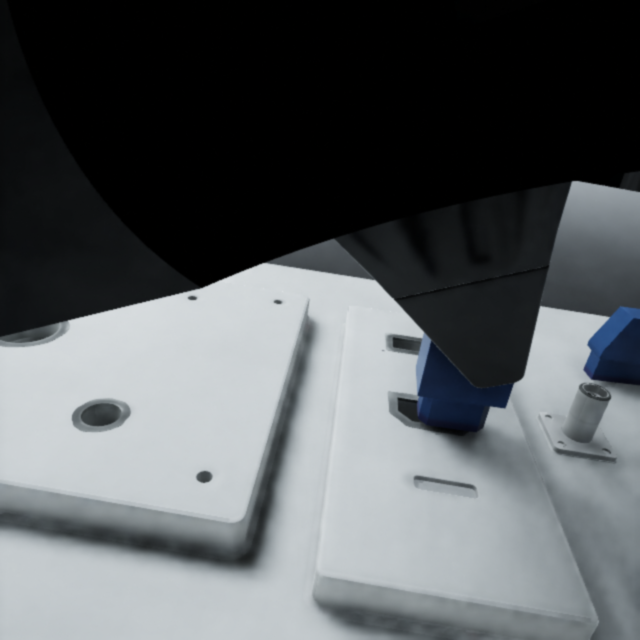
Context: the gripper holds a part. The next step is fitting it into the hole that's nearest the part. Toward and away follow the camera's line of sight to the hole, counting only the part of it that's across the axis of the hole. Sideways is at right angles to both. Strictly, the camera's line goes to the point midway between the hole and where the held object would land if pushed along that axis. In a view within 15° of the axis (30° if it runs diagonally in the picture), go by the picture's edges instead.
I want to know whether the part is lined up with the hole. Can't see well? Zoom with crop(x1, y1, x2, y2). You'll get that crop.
crop(340, 340, 550, 550)
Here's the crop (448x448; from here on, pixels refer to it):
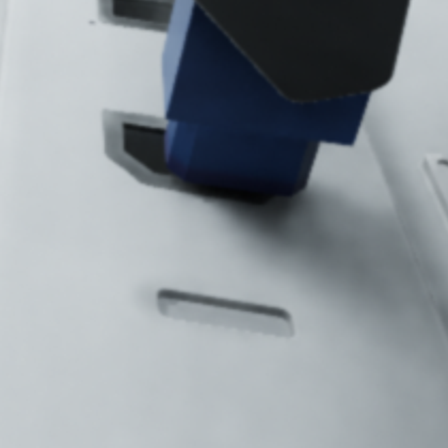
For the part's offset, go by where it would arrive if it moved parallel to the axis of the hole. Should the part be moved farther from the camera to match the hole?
Yes
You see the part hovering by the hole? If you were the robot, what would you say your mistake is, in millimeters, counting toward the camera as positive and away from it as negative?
+2.1 mm
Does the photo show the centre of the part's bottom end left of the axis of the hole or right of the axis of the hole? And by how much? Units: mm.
4.7 mm right
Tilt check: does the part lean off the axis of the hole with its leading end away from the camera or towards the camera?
Away
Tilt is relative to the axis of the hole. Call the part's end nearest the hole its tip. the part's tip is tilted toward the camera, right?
no
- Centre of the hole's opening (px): (196, 156)
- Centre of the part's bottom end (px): (234, 167)
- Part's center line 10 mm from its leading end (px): (252, 102)
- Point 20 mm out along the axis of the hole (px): (234, 19)
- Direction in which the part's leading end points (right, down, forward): [-0.09, 0.86, 0.51]
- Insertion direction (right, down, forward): [-0.13, 0.89, 0.44]
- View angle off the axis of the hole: 56 degrees
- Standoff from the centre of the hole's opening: 1.5 mm
